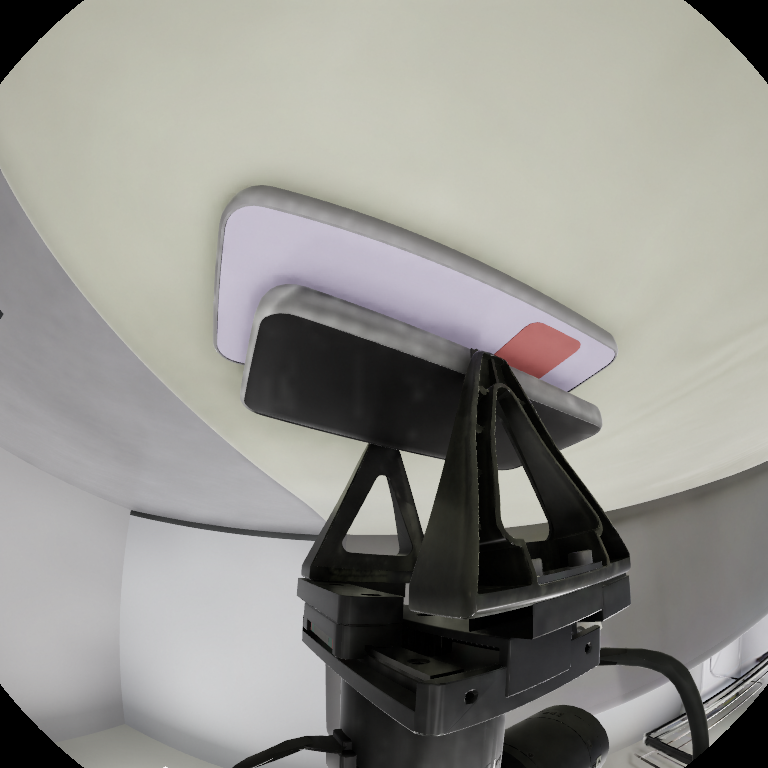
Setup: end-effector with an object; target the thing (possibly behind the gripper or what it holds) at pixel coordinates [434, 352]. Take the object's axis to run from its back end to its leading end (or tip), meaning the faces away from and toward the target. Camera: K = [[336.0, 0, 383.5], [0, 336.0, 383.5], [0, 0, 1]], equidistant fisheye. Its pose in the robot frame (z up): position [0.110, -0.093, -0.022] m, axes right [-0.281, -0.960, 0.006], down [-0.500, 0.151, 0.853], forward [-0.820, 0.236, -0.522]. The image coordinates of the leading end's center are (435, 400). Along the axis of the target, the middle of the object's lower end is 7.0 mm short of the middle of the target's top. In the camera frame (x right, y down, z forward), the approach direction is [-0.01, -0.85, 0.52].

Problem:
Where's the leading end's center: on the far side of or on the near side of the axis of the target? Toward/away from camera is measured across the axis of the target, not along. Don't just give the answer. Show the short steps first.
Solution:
Leading end at (435, 400), target at (434, 352)
Gap along the axis ≈ 7.0 mm
Pushed straight on, it lands at (434, 386)
Its miss has a component of 33.6 px to the far side
Scale that way ≈ 1.35 px/mm
Offset = 33.6 / 1.35 = 24.9 mm
Final answer: Far side
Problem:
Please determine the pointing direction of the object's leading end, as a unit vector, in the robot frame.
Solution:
[-0.02, -0.07, -1.00]
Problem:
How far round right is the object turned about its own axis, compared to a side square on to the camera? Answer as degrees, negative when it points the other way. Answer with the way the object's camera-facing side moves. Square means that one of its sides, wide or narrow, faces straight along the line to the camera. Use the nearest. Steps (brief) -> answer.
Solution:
Across its leading end, its midline runs from (252, 344) to (550, 435)
Square to the camera, that would run from (268, 401) to (602, 396)
So it's rolled about 34° right
Final answer: +34
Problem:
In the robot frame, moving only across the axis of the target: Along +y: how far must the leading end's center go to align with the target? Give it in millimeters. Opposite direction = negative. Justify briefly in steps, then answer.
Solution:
Move right ≈ 1.5 mm, along [-0.10, -1.00, 0.00]
Move to the far side ≈ -24.8 mm, along [-1.00, 0.10, 0.00]
y: 1.5 × -1.0 + -24.8 × 0.1 = -4.0 mm
Final answer: -4.0
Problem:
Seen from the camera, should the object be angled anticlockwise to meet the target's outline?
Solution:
Yes
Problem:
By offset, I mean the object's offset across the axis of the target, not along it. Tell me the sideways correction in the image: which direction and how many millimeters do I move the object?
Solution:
Right, 1.5 mm
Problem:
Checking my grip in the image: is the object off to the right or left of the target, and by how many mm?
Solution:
Left, 1.5 mm
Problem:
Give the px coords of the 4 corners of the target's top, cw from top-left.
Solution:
(221, 189), (627, 354), (517, 425), (211, 359)
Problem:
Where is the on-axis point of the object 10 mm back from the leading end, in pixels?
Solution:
(436, 421)
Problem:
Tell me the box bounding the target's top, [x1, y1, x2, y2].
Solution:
[211, 189, 627, 425]
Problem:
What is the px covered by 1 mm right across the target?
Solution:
2.7
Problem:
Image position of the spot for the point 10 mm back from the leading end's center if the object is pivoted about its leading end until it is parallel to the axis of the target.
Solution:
(437, 421)
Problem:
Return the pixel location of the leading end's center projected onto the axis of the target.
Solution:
(436, 368)
